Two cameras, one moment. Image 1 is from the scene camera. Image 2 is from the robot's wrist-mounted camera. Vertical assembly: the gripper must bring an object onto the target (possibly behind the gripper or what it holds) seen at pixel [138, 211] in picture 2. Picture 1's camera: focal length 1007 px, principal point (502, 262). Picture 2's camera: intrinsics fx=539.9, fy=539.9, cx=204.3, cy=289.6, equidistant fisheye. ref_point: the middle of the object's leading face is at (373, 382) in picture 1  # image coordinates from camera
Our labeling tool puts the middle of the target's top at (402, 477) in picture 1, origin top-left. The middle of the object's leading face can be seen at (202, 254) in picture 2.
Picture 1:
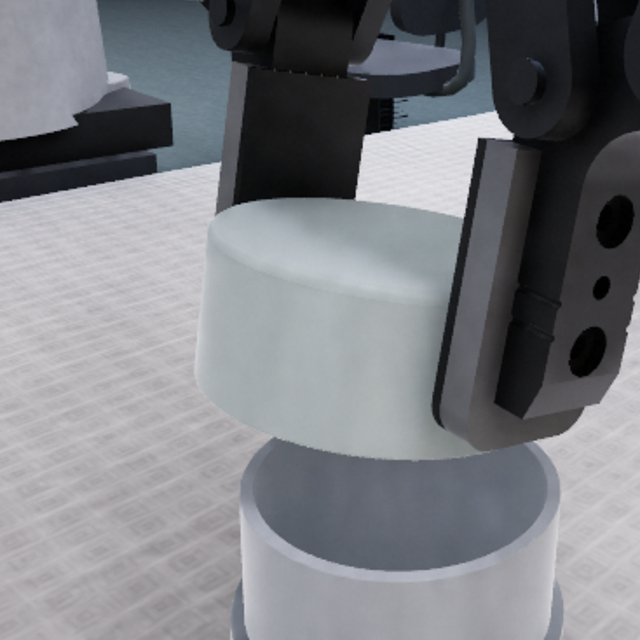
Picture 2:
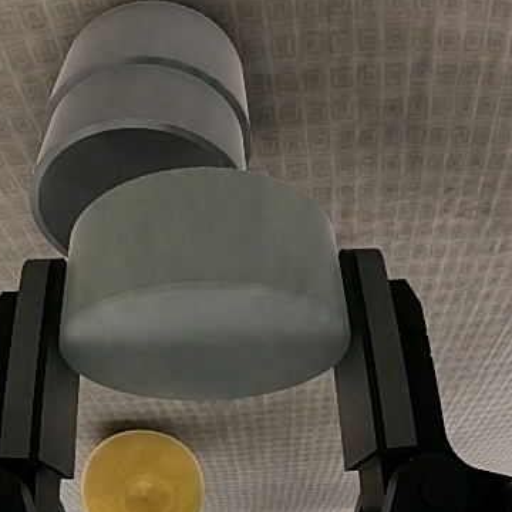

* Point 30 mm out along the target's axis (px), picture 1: (407, 280)
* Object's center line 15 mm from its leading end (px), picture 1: (386, 286)
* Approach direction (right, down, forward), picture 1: [-0.05, 0.93, 0.35]
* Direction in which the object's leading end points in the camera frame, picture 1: [-0.16, 0.96, 0.24]
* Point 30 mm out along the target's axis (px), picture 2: (126, 336)
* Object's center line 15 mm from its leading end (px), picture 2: (204, 323)
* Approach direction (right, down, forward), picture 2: [-0.01, -0.79, 0.61]
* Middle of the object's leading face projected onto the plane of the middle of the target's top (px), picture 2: (202, 223)
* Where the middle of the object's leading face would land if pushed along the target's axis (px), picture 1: (372, 432)

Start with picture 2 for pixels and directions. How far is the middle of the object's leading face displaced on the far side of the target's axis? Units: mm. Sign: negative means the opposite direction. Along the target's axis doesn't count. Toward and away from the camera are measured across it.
3

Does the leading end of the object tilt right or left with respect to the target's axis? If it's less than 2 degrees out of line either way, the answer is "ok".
ok

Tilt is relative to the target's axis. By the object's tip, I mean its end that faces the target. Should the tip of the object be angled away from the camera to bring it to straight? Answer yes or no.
yes

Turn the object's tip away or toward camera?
away

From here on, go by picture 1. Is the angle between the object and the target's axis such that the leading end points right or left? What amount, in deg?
Left, 7 degrees

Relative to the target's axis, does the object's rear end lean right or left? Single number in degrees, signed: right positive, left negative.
7

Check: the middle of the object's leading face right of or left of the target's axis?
Left

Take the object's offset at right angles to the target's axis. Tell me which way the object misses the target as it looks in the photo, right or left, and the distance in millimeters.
Left, 5 millimeters
